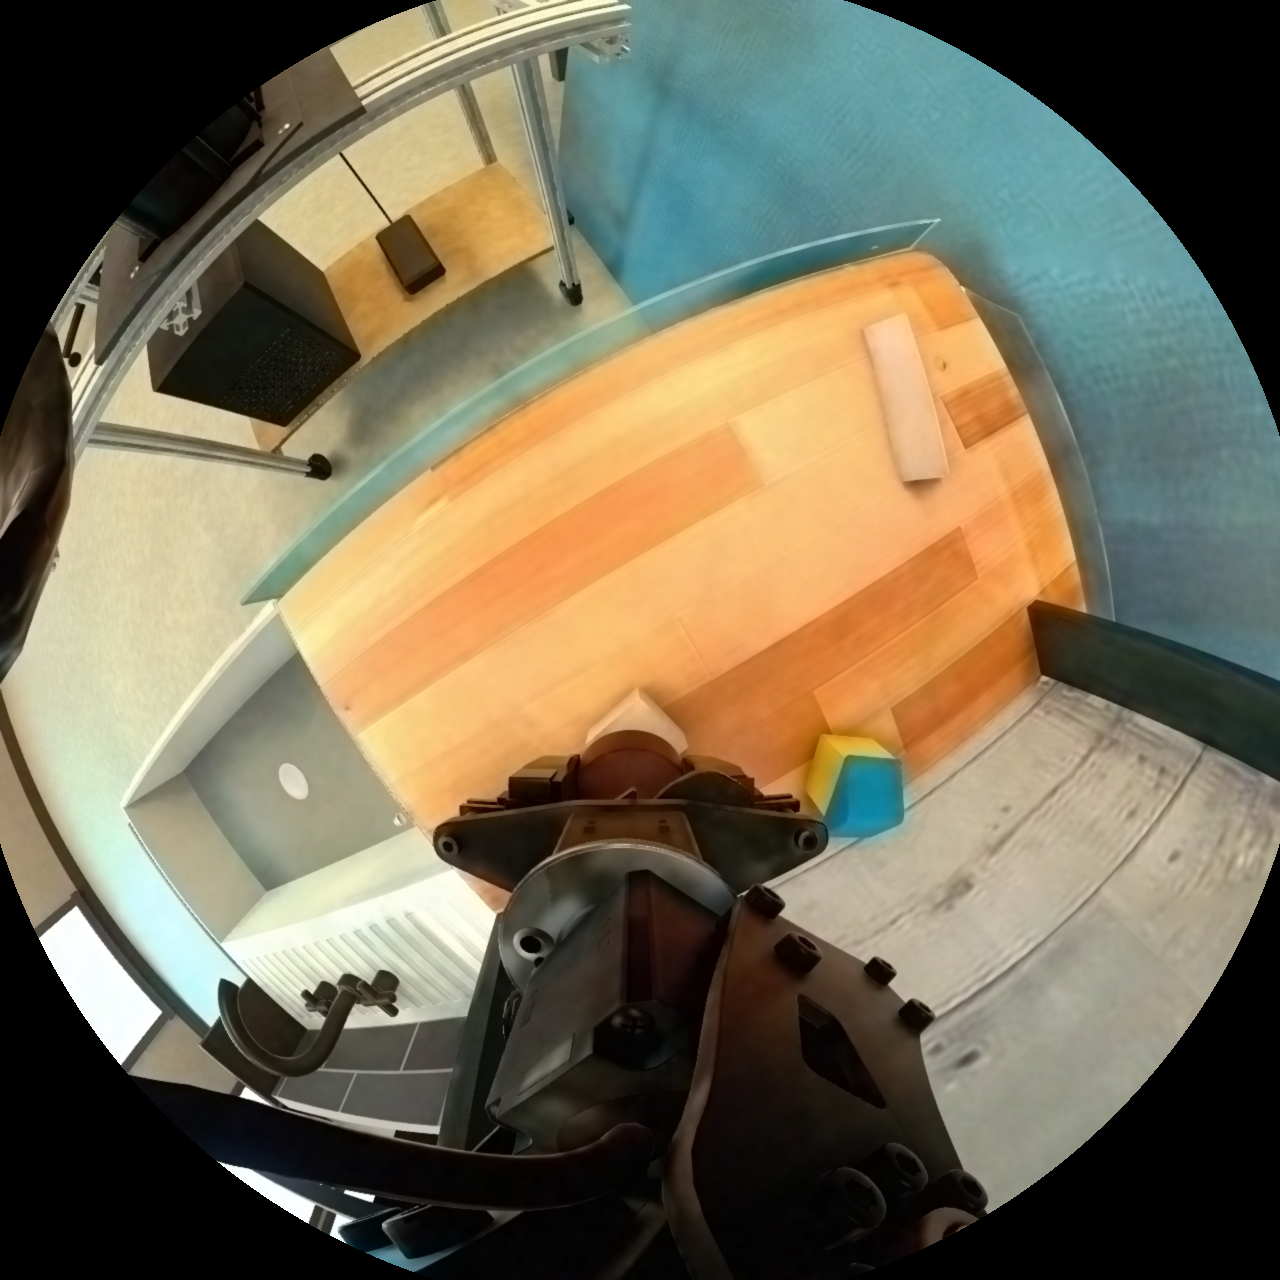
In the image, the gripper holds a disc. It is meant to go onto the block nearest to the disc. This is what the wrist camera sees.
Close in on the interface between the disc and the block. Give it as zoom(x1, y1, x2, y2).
zoom(530, 670, 730, 870)
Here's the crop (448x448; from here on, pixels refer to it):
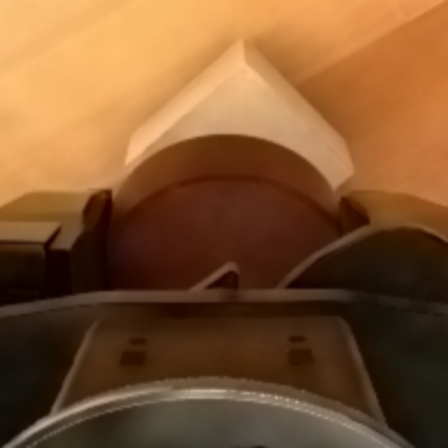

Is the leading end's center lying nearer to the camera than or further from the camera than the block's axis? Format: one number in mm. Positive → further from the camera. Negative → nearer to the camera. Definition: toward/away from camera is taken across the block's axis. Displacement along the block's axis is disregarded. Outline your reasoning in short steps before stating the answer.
Leading end at (226, 230), block at (240, 170)
Gap along the axis ≈ 9.7 mm
Pushed straight on, it lands at (225, 205)
Its miss has a component of 34.5 px further from the camera
Scale that way ≈ 5.01 px/mm
Offset = 34.5 / 5.01 = 6.9 mm
=> 6.9

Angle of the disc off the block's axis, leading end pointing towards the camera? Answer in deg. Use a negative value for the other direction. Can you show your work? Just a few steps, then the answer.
If it were straight, the disc would be seen about 28° from end-on
It's seen about 36° from end-on
Its tail end leans 36 - 28 = 8° further from the camera, so its leading end points nearer to the camera
=> 8

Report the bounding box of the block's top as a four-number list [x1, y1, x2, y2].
[122, 59, 357, 272]

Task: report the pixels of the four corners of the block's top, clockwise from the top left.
(122, 166), (245, 59), (357, 172), (234, 272)

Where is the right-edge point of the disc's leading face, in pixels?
(343, 226)

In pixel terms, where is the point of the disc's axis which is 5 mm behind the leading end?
(226, 247)

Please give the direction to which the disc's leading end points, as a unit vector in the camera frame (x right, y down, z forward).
[-0.02, -0.33, 0.94]

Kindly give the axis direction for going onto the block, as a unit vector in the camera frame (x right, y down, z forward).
[-0.03, -0.19, 0.98]

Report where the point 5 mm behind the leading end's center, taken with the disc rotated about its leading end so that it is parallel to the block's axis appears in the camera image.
(226, 244)

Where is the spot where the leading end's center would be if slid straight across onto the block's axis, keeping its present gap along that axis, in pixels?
(241, 194)
